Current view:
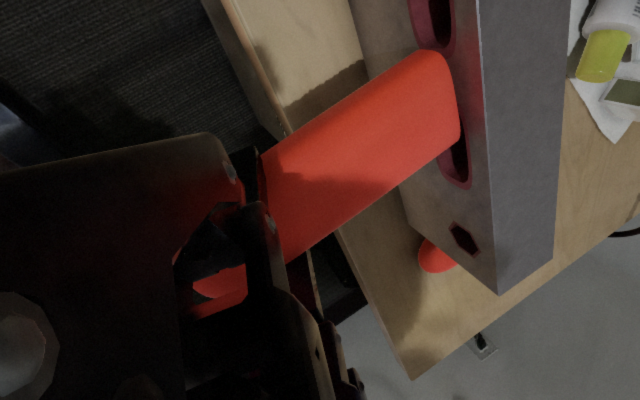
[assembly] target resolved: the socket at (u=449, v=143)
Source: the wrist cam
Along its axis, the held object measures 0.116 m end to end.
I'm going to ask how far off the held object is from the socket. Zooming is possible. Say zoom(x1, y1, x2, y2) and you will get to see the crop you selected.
zoom(170, 0, 490, 320)
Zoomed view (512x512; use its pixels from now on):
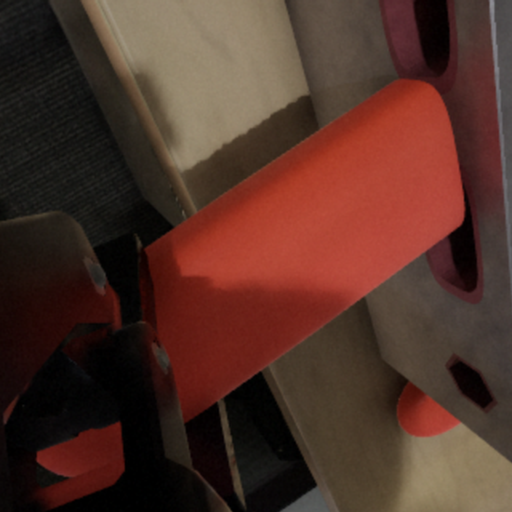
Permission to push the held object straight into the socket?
No. Swing the held object's rear end 4.4° up in the image, pivoting on its leading end. Shift the held object 18.7 mm down in the image and 16.7 mm away from the camera. Then push it straight in.
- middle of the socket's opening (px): (447, 229)
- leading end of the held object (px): (428, 157)
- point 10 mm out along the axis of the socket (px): (418, 247)
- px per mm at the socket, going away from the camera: 2.0
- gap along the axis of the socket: 4.4 mm
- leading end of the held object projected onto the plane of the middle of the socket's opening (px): (442, 148)
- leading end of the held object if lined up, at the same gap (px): (434, 237)
